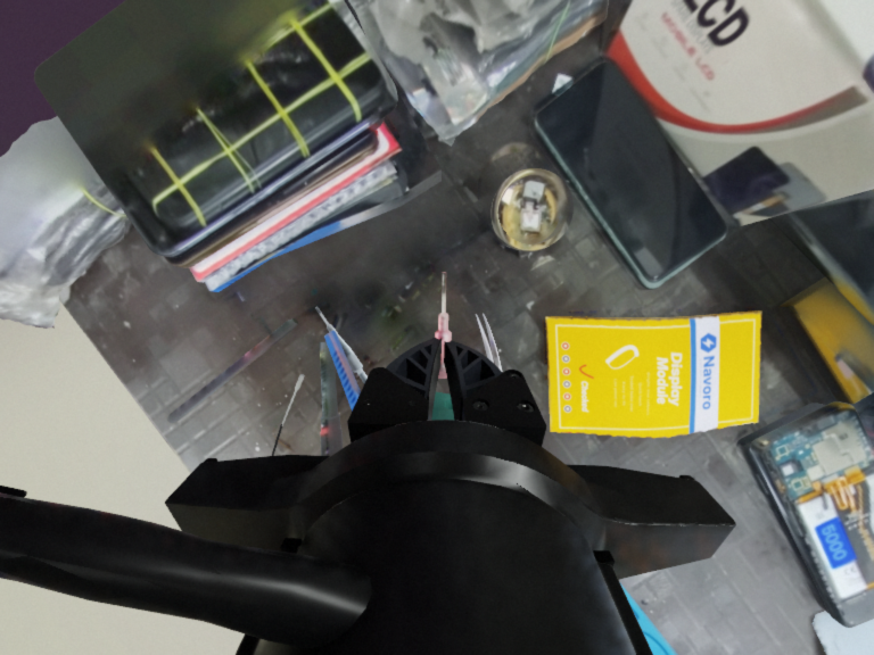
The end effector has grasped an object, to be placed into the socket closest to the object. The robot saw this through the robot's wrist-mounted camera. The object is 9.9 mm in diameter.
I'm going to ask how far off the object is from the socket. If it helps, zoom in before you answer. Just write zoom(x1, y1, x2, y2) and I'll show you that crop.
zoom(380, 320, 510, 450)
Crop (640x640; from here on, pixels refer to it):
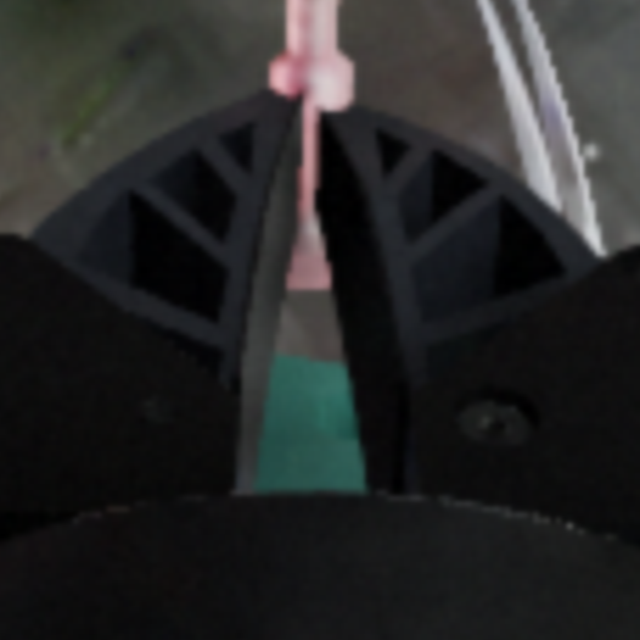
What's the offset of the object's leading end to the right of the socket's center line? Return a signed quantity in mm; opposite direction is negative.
-5.9
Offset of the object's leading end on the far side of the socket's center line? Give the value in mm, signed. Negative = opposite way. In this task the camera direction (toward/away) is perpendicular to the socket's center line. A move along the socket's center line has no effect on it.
-3.5
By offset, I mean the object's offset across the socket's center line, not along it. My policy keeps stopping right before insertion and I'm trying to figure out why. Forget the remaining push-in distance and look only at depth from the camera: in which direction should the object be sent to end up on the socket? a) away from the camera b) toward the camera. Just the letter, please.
a
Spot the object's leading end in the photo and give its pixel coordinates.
(307, 270)
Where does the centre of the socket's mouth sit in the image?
(351, 415)
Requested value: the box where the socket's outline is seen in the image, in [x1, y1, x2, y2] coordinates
[312, 393, 390, 439]
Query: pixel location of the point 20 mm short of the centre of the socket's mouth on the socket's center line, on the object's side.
(352, 289)
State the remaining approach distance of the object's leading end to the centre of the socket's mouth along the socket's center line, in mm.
24.7 mm
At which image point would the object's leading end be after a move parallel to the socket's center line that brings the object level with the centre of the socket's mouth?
(308, 429)
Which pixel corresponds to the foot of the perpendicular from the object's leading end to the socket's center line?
(352, 257)
